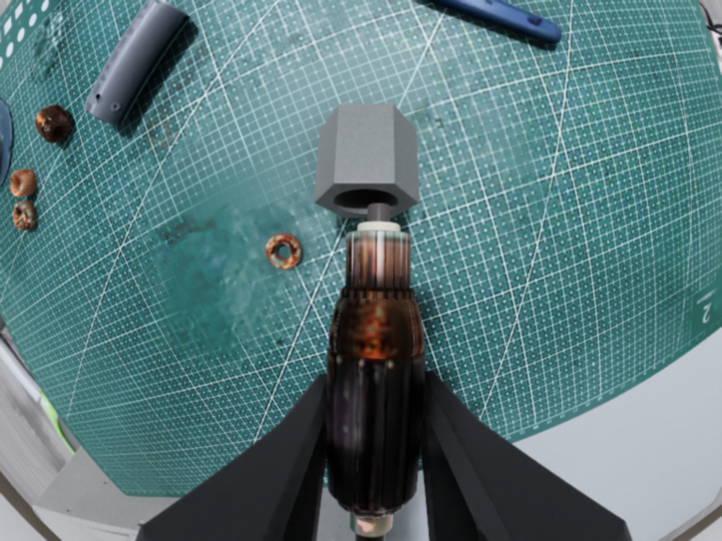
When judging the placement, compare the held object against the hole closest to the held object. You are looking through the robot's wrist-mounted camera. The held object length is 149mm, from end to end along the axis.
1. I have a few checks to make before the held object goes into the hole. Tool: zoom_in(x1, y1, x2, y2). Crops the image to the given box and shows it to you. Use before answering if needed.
zoom_in(230, 100, 600, 470)
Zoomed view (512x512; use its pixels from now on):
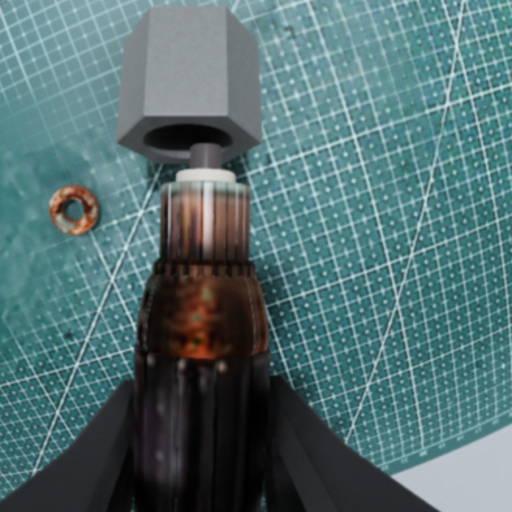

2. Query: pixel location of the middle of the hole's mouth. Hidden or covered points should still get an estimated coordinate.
[188, 142]

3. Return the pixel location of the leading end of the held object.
[206, 145]

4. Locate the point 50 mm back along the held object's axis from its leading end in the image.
[202, 375]

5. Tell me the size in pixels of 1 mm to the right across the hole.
4.4

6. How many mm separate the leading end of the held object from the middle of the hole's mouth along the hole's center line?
2.5 mm

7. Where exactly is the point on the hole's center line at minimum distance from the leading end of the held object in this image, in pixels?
[188, 152]

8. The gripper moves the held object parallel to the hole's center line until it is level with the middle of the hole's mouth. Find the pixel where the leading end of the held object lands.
[206, 135]

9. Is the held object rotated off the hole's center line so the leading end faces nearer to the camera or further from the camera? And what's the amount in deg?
Nearer, 9°

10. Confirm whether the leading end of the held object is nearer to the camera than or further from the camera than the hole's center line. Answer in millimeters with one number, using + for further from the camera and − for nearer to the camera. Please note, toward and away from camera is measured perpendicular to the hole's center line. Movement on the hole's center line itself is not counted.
-4.4
